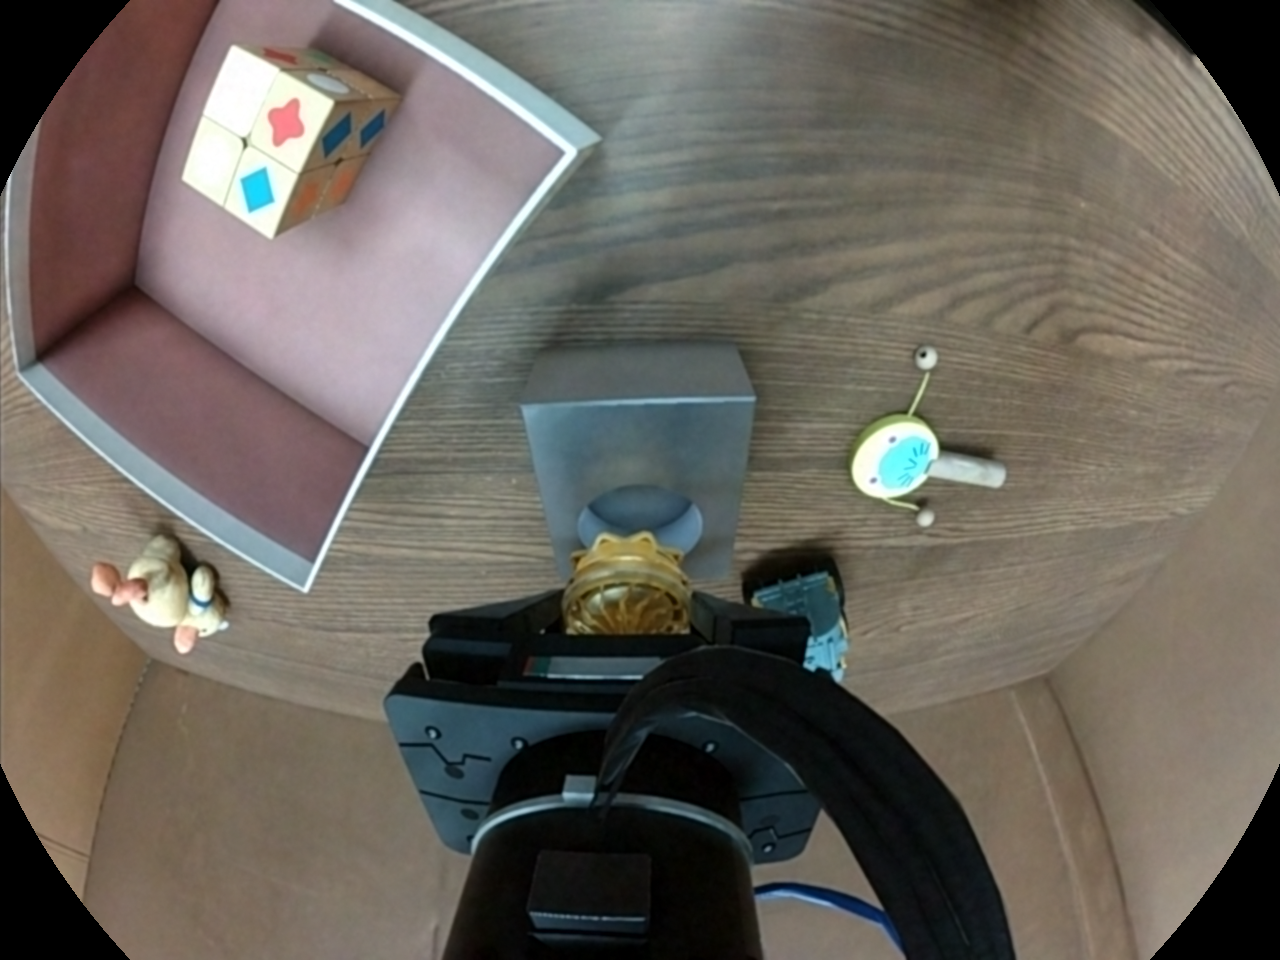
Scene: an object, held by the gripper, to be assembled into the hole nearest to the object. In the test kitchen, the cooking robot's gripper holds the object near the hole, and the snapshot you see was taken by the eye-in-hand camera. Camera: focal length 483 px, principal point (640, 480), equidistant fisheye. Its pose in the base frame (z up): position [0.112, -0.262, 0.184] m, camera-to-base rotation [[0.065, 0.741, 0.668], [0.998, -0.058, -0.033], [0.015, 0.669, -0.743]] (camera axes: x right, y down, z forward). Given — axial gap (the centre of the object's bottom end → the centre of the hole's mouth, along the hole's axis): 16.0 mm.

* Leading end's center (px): (627, 573)
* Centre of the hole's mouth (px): (640, 530)
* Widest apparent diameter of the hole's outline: 124 px
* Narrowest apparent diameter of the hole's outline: 83 px
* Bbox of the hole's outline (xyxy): [578, 484, 702, 567]
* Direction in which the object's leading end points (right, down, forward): [-0.01, -0.60, 0.80]
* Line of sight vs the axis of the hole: 48 degrees
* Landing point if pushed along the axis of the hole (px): (627, 544)

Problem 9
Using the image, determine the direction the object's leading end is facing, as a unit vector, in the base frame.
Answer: [0.09, 0.00, -1.00]

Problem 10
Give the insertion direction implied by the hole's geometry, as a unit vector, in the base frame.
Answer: [0.00, 0.00, -1.00]

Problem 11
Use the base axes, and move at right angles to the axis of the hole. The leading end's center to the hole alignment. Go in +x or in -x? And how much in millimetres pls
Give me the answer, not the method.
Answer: -x, 9.3 mm

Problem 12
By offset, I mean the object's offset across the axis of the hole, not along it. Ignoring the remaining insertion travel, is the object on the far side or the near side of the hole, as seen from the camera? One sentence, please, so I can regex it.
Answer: It is on the far side.

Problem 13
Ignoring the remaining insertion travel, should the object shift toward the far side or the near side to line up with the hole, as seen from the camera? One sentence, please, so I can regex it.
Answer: It should shift toward the near side.

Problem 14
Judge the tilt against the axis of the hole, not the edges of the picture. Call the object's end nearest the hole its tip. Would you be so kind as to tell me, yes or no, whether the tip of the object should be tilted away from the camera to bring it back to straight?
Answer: No

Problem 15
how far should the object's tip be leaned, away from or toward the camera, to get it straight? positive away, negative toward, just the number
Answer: -5°

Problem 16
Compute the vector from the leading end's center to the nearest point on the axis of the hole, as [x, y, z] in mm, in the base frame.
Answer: [-9.3, 6.1, 0.0]
